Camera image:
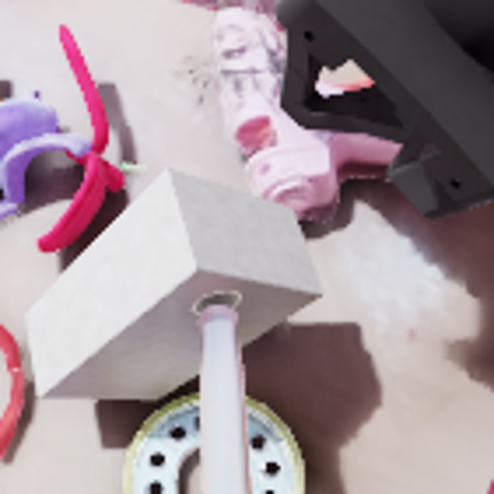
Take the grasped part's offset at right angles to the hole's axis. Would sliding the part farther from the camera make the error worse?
Yes
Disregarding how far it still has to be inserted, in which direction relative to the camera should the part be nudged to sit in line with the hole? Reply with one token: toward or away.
toward
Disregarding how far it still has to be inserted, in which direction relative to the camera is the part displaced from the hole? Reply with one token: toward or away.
away
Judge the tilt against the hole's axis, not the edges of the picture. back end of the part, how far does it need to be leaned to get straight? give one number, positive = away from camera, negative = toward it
+28°
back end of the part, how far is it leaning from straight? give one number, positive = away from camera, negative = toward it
-28°
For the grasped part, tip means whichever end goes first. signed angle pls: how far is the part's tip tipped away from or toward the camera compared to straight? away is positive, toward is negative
+28°
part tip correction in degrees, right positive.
-8
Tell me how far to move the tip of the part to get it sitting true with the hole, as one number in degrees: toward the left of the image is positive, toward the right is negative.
8°
